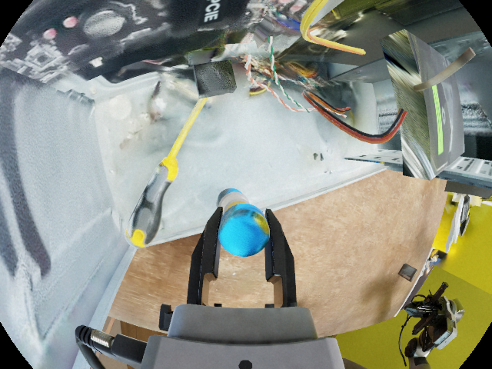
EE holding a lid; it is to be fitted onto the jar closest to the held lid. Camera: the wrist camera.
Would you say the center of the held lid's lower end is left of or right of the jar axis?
Left
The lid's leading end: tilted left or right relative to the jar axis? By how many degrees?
Right, 14°
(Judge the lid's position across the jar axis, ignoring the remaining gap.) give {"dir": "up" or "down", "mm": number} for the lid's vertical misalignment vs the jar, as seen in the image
{"dir": "up", "mm": 2.7}
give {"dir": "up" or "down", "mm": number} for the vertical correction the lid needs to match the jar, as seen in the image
{"dir": "down", "mm": 2.7}
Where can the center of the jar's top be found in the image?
(238, 212)
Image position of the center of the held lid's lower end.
(243, 225)
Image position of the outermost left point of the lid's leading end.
(220, 225)
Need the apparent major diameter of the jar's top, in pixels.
30 px
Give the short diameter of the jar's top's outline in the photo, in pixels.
27 px
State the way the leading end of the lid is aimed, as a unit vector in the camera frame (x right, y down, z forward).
[-0.03, -0.17, 0.98]
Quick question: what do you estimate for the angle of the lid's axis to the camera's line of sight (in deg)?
22°
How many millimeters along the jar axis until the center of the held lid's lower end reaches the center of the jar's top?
36.2 mm
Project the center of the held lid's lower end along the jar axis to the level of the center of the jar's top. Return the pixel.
(233, 210)
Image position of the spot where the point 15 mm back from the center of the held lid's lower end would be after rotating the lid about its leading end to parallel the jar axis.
(249, 233)
